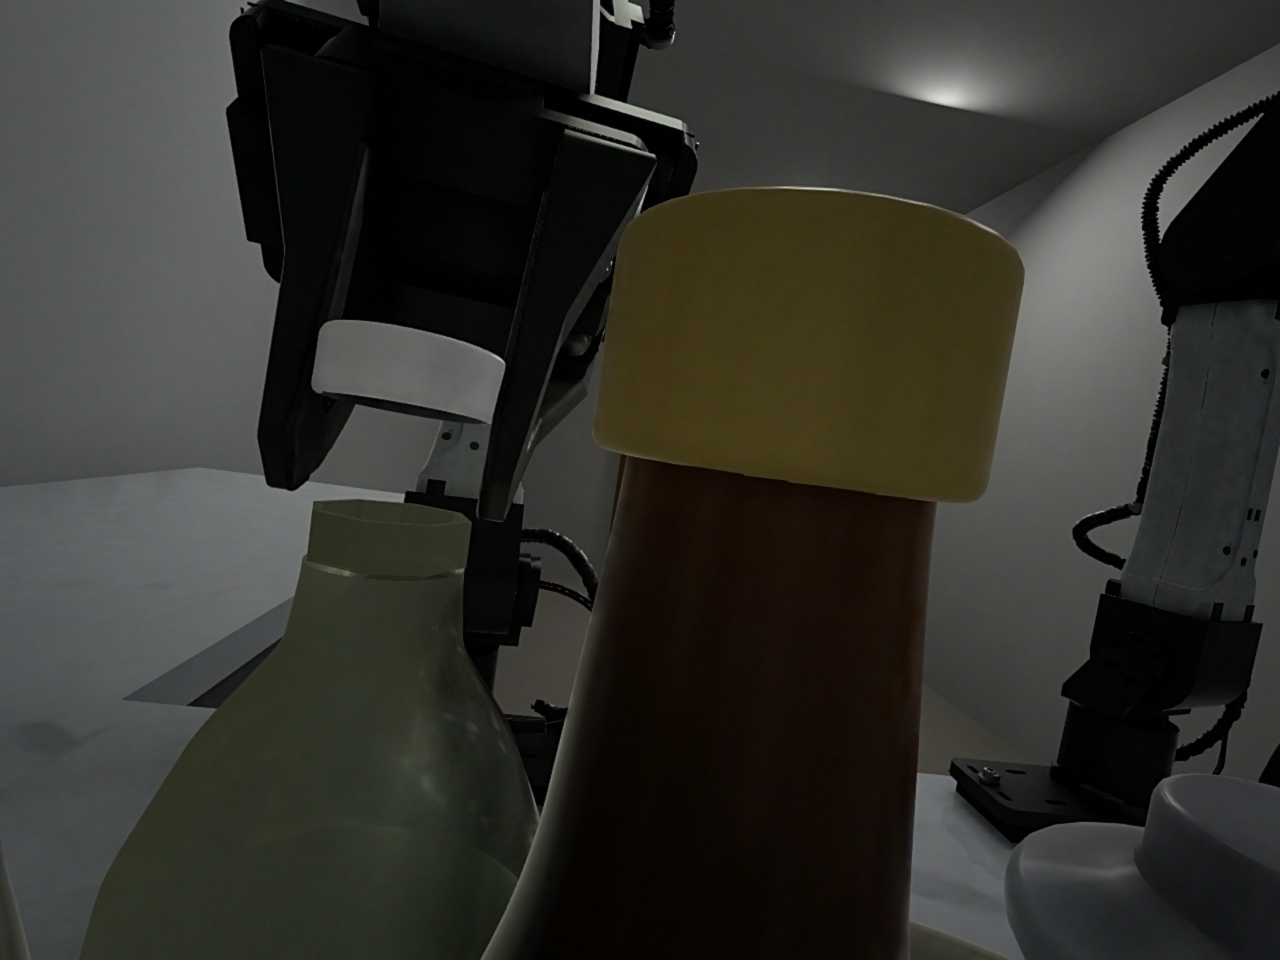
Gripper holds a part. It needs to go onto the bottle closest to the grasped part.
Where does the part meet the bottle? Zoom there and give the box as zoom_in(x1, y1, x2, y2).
zoom_in(240, 320, 560, 640)
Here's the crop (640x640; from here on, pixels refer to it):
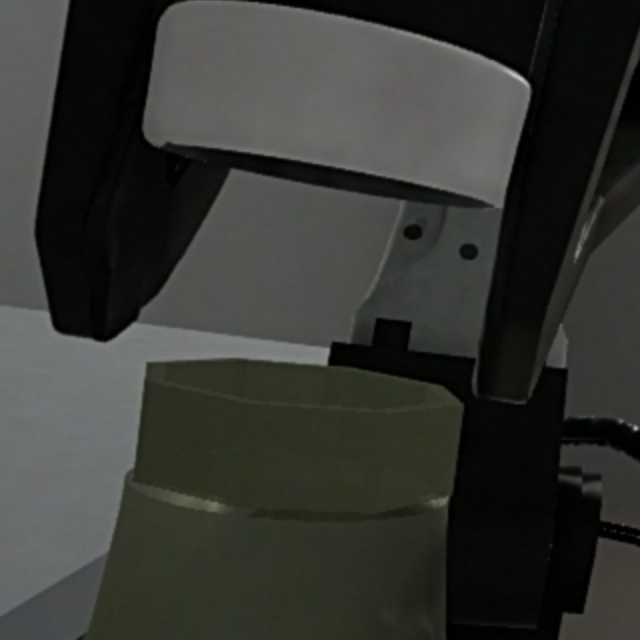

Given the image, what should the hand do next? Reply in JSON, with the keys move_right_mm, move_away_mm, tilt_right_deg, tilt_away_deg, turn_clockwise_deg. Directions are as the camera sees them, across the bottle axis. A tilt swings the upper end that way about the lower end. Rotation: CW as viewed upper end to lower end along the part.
{"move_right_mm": -0.3, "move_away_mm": -6.2, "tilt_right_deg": -2, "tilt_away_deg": -4, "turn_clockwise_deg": 0}

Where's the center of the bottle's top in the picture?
[306, 383]

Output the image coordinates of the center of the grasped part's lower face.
[334, 180]

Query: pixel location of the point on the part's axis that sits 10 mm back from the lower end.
[353, 67]

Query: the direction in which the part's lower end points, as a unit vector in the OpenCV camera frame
[-0.16, 0.99, -0.02]

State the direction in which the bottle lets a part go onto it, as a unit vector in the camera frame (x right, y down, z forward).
[-0.14, 0.99, 0.06]

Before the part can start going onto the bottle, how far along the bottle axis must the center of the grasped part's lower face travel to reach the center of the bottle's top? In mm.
17.0 mm

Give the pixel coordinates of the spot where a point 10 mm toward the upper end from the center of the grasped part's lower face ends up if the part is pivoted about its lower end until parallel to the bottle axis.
[349, 65]

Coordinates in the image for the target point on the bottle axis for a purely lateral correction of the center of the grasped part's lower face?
[331, 180]

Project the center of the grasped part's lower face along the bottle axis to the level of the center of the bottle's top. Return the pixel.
[311, 373]
